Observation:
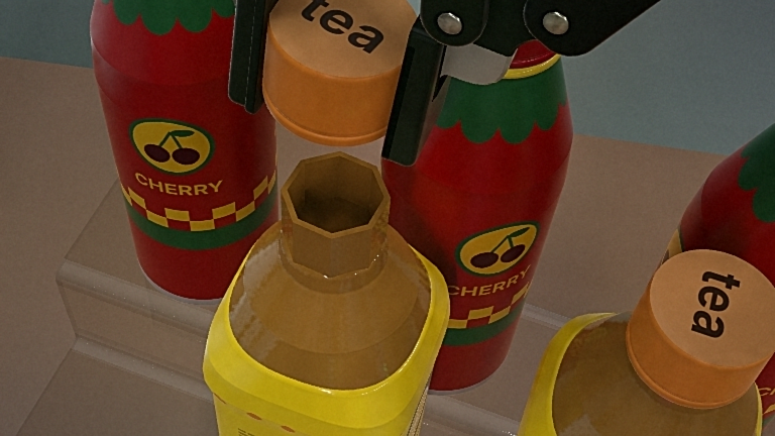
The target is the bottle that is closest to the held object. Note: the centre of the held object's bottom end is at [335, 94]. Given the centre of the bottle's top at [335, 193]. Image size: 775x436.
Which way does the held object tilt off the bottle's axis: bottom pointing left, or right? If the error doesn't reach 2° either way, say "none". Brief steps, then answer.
Bottom at [335, 94]
20 mm back along its center line: [345, 25]
If it were straight, that would be at [337, 26]
The difference has a component of 7.4 px right
At about 5.04 px/mm, that's 7.4 / 5.04 = 1.5 mm
Its top leans asin(1.5 / 20) = 4° that way, so its bottom points left
Answer: Left
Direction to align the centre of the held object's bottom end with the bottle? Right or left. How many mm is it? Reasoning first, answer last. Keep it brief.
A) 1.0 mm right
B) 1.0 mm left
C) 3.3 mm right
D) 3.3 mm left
Bottom at [335, 94], bottle at [335, 193]
Gap along the axis ≈ 30.5 mm
Pushed straight on, it lands at [332, 181]
Its miss has a component of 4.1 px left
Scale that way ≈ 4.23 px/mm
Offset = 4.1 / 4.23 = 1.0 mm
Answer: A
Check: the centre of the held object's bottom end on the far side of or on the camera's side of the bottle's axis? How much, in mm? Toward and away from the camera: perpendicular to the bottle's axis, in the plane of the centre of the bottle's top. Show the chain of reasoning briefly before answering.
Bottom at [335, 94], bottle at [335, 193]
Gap along the axis ≈ 30.5 mm
Pushed straight on, it lands at [332, 181]
Its miss has a component of 12.1 px away from the camera
Scale that way ≈ 3.36 px/mm
Offset = 12.1 / 3.36 = 3.6 mm
Answer: Far side, 3.6 mm
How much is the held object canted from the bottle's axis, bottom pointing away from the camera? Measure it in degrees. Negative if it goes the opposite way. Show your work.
Bottom at [335, 94]
20 mm back along its center line: [345, 25]
If it were straight, that would be at [337, 26]
The difference has a component of 1.5 px away from the camera
At about 3.55 px/mm, that's 1.5 / 3.55 = 0.4 mm
Its top leans asin(0.4 / 20) = 1° that way, so its bottom points towards the camera
Answer: -1
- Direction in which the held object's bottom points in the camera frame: [-0.14, 0.59, 0.79]
